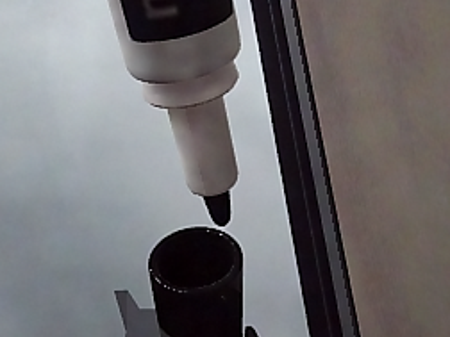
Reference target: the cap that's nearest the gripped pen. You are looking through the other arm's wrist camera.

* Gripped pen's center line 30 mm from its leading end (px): (179, 32)
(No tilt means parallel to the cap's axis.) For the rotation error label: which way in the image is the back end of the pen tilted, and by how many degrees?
Left, 8°
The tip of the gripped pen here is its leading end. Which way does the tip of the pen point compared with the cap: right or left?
Right
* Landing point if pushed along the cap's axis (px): (225, 262)
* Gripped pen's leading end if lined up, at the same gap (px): (192, 219)
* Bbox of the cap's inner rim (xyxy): [156, 231, 234, 286]
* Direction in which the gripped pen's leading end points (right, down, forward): [0.17, 0.90, 0.40]
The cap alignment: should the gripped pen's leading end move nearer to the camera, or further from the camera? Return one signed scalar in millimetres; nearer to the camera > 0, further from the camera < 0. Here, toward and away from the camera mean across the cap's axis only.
-1.6
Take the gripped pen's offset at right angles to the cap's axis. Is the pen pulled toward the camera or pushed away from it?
pulled
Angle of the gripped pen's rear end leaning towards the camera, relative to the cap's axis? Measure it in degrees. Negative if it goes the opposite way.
-4
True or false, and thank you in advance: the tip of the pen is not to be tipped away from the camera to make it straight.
False
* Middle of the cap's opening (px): (195, 257)
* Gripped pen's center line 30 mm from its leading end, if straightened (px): (214, 33)
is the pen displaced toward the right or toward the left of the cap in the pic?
toward the right
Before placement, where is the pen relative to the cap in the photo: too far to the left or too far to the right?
It's too far to the right.
